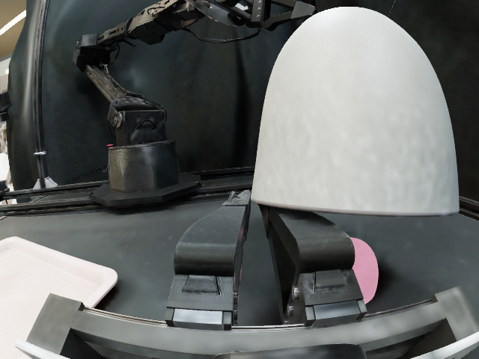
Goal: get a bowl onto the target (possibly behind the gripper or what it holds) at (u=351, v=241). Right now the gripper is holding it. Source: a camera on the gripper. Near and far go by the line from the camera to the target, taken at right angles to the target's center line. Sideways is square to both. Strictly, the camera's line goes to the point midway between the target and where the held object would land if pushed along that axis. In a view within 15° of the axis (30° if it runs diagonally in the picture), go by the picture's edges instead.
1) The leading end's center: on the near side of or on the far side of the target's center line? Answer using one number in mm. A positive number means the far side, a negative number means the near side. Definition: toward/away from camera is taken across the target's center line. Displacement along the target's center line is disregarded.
-2
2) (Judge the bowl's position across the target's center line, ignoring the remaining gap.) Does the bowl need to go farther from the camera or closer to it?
Farther from the camera, by 2 mm.
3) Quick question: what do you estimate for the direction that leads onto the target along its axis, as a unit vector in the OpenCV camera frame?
[0.06, 0.98, 0.20]
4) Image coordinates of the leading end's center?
[354, 206]
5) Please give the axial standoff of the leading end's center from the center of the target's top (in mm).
24
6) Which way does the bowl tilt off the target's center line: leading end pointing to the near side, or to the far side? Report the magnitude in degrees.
15° to the near side
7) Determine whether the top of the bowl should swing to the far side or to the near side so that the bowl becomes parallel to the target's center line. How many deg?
15° to the near side
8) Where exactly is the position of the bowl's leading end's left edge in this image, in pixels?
[258, 200]
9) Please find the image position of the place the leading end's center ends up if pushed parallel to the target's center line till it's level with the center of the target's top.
[351, 243]
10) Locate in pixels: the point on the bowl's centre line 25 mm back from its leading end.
[356, 164]
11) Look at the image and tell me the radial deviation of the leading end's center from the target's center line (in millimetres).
3
